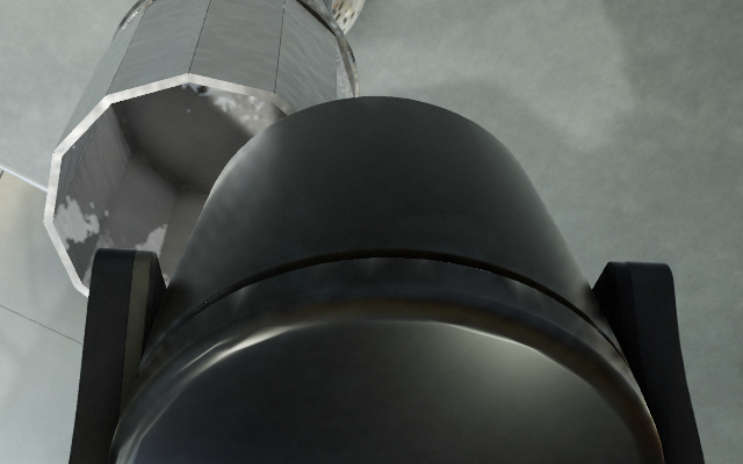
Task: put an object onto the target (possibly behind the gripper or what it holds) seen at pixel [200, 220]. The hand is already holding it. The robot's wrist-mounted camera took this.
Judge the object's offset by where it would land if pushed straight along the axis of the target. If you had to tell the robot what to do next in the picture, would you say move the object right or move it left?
I'd say move it left.

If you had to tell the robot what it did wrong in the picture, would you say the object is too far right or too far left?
I'd say it's too far right.

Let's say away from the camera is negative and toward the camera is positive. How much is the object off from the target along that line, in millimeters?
+4.5 mm

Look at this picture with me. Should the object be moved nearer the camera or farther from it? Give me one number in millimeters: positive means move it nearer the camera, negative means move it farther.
-4.5 mm

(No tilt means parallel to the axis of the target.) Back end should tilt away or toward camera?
toward

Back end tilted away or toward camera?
away

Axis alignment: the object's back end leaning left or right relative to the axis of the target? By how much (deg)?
Right, 1°
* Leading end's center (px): [371, 245]
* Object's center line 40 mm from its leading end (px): [385, 444]
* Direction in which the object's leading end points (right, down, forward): [-0.01, -0.52, 0.85]
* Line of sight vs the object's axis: 35°
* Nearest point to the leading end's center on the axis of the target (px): [192, 257]
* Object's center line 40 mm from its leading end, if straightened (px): [382, 431]
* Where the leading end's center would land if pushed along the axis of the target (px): [369, 209]
